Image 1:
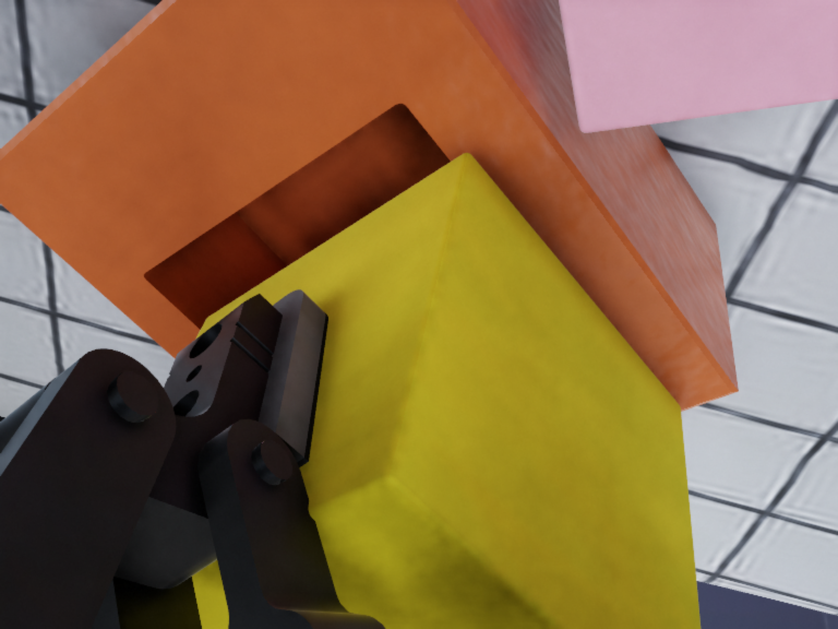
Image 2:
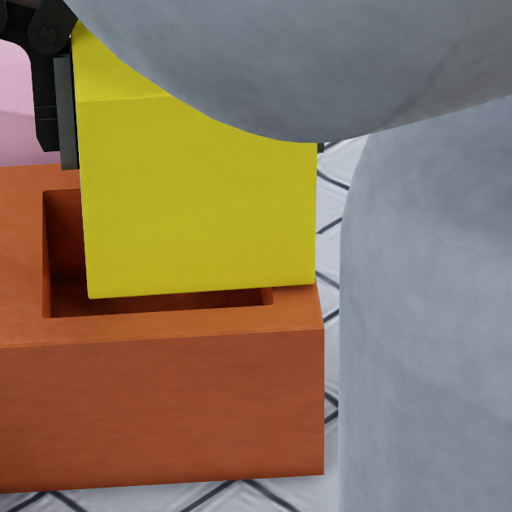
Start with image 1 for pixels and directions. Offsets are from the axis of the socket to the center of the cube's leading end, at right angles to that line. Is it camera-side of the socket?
No.
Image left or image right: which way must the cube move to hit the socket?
Image left
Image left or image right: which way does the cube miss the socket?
Image right
